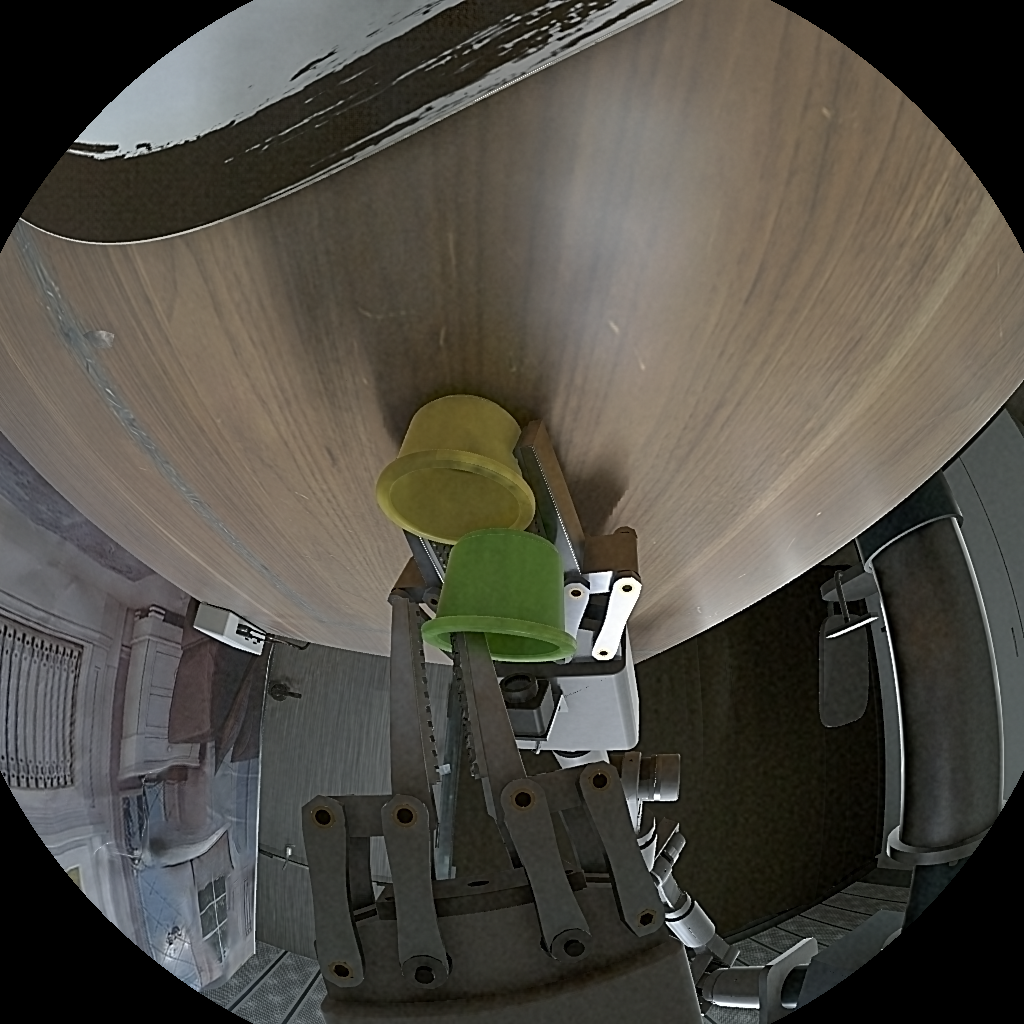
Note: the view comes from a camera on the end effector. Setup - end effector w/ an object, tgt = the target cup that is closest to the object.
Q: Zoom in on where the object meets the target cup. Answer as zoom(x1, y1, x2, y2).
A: zoom(330, 350, 690, 710)
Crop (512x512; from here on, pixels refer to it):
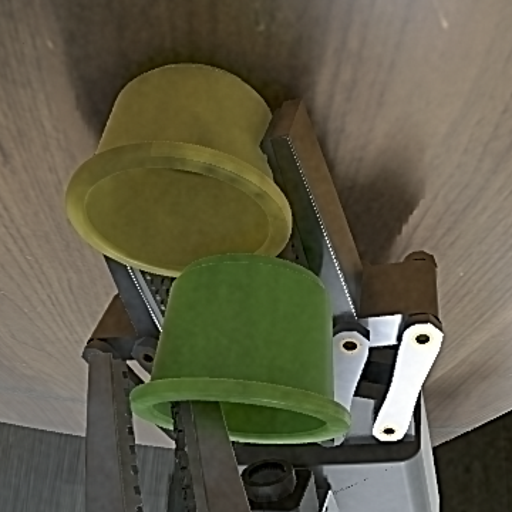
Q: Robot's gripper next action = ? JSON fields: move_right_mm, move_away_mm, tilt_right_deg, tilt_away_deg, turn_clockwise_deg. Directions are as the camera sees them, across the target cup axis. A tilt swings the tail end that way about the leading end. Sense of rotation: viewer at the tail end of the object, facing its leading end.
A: {"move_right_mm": -20.1, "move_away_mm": -11.0, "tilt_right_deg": 1, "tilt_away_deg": 0, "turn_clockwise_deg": 0}
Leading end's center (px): (252, 288)
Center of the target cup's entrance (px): (175, 227)
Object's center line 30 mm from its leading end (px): (240, 406)
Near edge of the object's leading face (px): (261, 254)
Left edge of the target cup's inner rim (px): (83, 216)
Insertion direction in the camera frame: [0.06, -0.85, 0.52]
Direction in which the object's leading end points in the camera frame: [0.09, -0.85, 0.52]
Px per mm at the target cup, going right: 4.2
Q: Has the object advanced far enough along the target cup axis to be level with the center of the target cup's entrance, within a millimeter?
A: No
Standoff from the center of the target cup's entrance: 8.5 mm
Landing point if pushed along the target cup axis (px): (254, 258)
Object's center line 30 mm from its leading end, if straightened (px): (243, 406)
